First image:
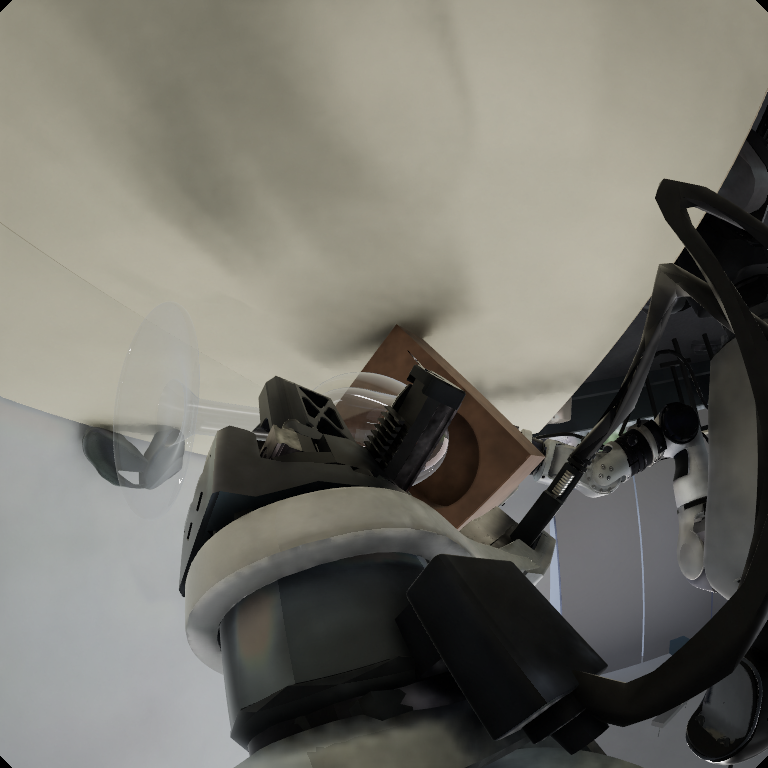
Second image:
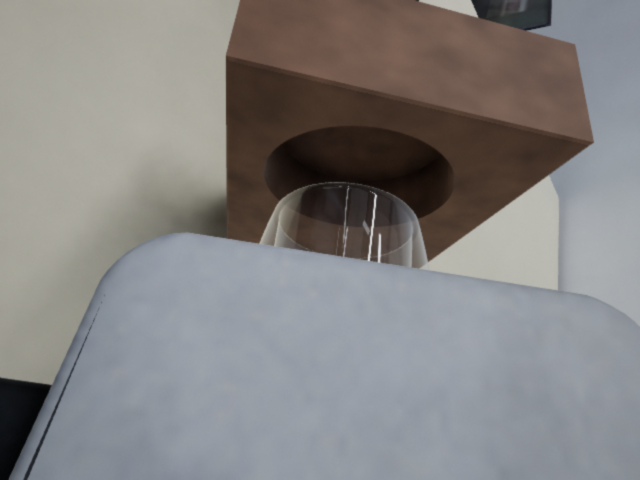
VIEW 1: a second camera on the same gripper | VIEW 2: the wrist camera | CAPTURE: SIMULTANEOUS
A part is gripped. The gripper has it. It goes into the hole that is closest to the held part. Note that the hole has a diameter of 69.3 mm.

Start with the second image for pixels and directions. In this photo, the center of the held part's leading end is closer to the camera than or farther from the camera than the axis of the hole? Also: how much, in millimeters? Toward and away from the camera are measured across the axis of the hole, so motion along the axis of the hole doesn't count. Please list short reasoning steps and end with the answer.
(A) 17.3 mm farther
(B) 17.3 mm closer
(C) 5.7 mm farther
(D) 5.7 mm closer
The second image: leading end at (345, 225), hole at (356, 186)
The first image: leading end at (409, 439), hole at (431, 457)
Let g be the gap along the axis, d the offset away from the second image's camera, and s the offset to the right in the second image
s ≈ -3.3 mm
In the second image it looks 15.9 mm out along the axis: 0.86 g + 0.51 d + 0.01 s = 15.9
In the first image it looks -10.9 mm across the axis (down is positive): -0.46 d + 0.89 s = -10.9
Solving: g = 8.3 mm, d = 17.3 mm
=> A
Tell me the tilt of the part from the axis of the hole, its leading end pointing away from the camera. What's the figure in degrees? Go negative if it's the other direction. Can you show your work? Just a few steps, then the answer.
Leading end at (345, 225)
10 mm back along its center line: (342, 247)
If it were straight, that would be at (343, 248)
The difference has a component of 1.1 px closer to the camera
At about 0.97 px/mm, that's 1.1 / 0.97 = 1.1 mm
Its rear end leans asin(1.1 / 10) = 6° that way, so its leading end points farther from the camera
=> 6
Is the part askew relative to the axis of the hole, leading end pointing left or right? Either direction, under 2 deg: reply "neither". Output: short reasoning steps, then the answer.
Leading end at (345, 225)
10 mm back along its center line: (342, 247)
If it were straight, that would be at (343, 248)
The difference has a component of 0.3 px left
At about 2.55 px/mm, that's 0.3 / 2.55 = 0.1 mm
Its rear end leans asin(0.1 / 10) = 1° that way, so its leading end points right
=> neither
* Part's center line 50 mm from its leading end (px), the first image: (366, 435)
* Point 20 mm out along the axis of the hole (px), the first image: (415, 455)
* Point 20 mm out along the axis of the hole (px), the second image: (353, 235)
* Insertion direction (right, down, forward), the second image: [0.10, -0.91, 0.39]
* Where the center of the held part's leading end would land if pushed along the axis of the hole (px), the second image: (346, 207)
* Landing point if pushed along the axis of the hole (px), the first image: (415, 440)
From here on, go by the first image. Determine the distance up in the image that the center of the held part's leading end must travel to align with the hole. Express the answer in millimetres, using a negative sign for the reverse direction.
-10.3
